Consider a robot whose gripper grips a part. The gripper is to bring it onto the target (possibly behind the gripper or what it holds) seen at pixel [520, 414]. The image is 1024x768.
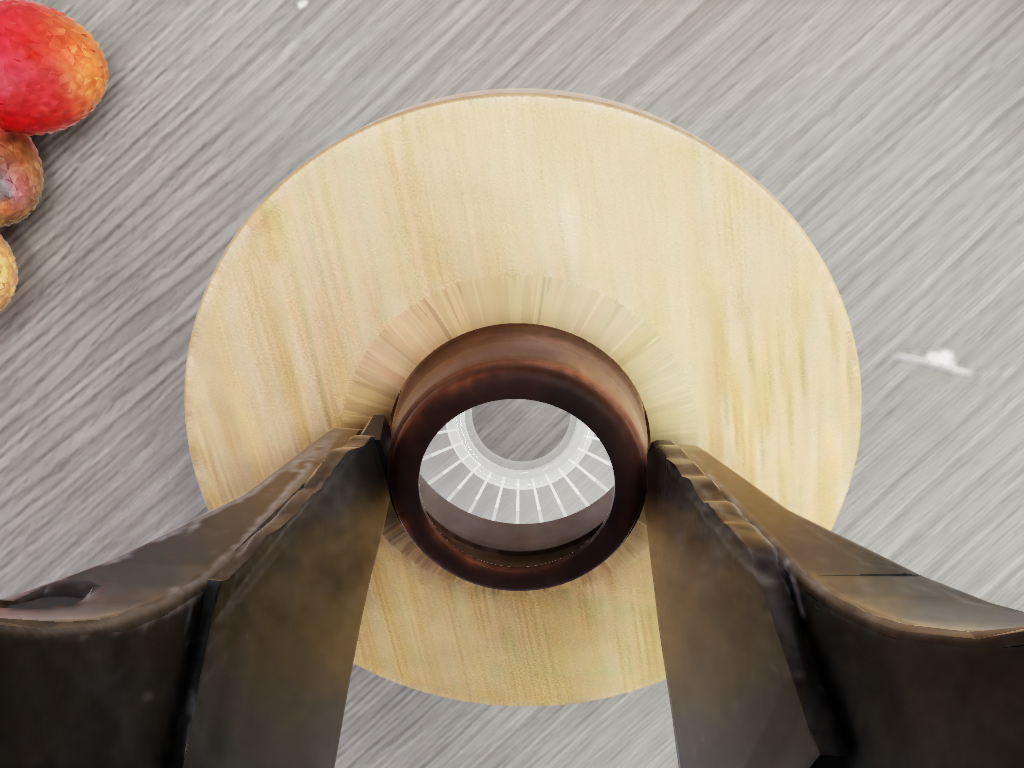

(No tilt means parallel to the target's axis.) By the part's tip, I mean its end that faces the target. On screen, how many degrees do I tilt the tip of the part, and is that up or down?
22°, down
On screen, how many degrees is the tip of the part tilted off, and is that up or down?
22°, up
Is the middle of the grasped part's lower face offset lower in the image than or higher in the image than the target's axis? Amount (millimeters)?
0 mm
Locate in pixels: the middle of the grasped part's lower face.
(520, 418)
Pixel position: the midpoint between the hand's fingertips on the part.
(518, 421)
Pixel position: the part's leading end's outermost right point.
(837, 420)
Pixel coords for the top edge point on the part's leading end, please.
(516, 87)
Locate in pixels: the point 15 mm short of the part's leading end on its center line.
(518, 454)
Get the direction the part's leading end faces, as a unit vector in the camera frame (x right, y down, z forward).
[0.03, -0.39, 0.92]
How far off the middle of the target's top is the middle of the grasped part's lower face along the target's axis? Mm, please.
Hard to tell from nearly end-on: roughly 8 to 28 mm. A side view would help.
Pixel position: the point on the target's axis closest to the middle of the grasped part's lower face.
(519, 419)
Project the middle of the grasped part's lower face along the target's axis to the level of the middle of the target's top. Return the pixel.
(521, 413)
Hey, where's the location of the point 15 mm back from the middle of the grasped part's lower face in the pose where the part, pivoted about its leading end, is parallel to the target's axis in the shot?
(519, 422)
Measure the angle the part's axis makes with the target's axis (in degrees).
22
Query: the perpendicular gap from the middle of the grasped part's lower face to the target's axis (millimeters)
0
